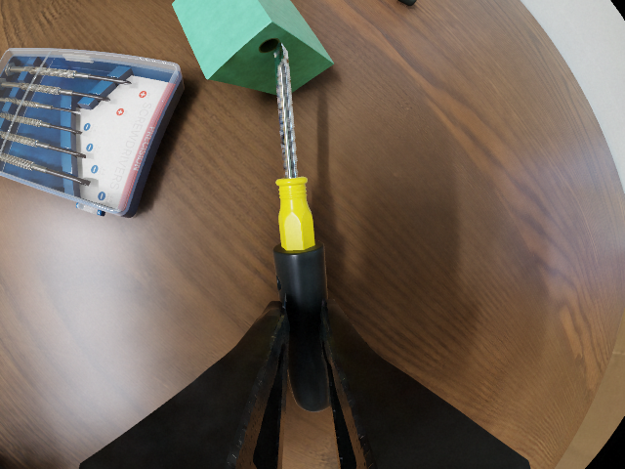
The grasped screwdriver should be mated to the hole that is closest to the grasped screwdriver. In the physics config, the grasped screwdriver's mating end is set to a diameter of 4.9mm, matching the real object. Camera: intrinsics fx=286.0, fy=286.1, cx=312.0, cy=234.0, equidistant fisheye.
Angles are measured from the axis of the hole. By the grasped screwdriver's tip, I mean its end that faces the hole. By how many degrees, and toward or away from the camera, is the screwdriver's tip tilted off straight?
6 degrees, toward the camera.

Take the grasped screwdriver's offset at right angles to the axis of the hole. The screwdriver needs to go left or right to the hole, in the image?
Left

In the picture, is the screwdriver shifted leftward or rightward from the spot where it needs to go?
It's shifted rightward.

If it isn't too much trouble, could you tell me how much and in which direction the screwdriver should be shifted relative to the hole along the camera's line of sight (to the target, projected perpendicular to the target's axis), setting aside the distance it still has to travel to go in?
1 mm toward the camera

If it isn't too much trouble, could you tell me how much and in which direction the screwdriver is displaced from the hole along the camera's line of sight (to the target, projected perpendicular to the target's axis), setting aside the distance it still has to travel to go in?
1 mm away from the camera

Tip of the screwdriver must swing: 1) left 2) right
1
